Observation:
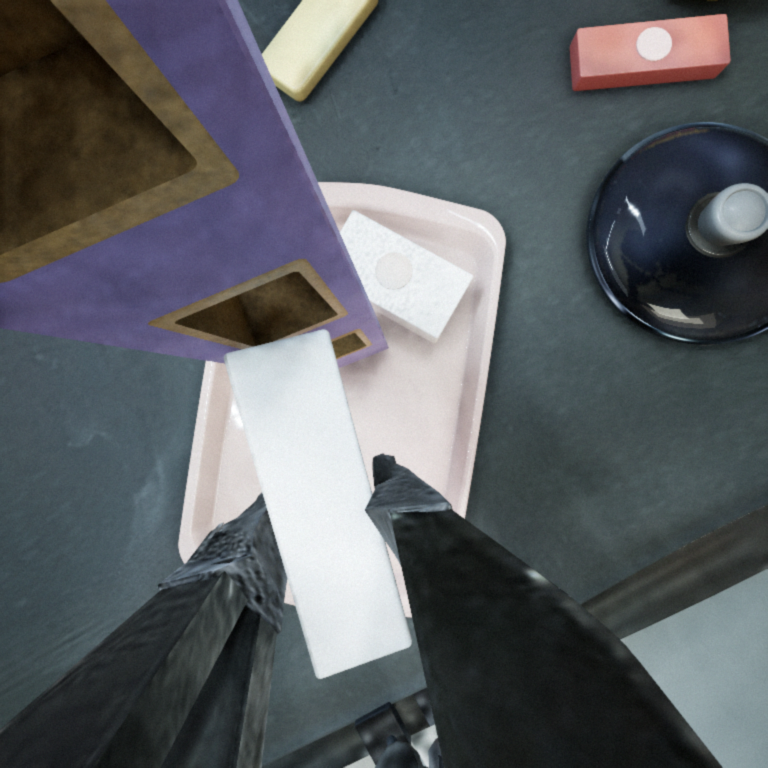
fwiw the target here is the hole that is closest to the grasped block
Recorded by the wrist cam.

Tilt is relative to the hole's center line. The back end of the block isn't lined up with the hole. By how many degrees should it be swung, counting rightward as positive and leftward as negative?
+5°

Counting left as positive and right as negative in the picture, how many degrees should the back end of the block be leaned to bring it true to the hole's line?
-5°

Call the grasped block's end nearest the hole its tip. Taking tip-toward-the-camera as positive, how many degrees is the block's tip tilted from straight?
8 degrees

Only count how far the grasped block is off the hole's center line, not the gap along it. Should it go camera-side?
Yes.
